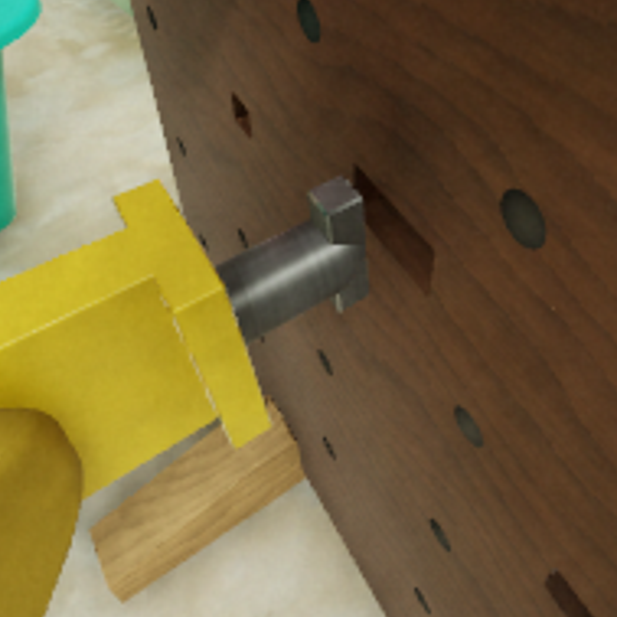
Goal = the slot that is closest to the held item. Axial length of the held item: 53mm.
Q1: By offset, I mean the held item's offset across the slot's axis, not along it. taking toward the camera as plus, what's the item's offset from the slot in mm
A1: +12.5 mm

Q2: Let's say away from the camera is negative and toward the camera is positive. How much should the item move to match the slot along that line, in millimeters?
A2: -12.5 mm

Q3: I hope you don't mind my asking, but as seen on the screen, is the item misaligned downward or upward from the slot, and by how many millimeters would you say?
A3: Upward, 0.7 mm

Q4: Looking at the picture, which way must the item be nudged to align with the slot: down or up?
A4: Down

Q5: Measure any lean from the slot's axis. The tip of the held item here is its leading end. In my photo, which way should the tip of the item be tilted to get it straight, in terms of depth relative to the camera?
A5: Away from the camera

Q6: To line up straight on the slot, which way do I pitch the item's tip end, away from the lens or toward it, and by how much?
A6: Away from the lens, 3°

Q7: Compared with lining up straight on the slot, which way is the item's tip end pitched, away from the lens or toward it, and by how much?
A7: Toward the lens, 3°

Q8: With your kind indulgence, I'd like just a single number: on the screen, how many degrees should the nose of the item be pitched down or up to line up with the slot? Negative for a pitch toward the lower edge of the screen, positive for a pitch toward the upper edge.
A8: -2°

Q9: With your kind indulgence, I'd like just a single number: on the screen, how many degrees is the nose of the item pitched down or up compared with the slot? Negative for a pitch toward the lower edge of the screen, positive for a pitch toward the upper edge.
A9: +2°
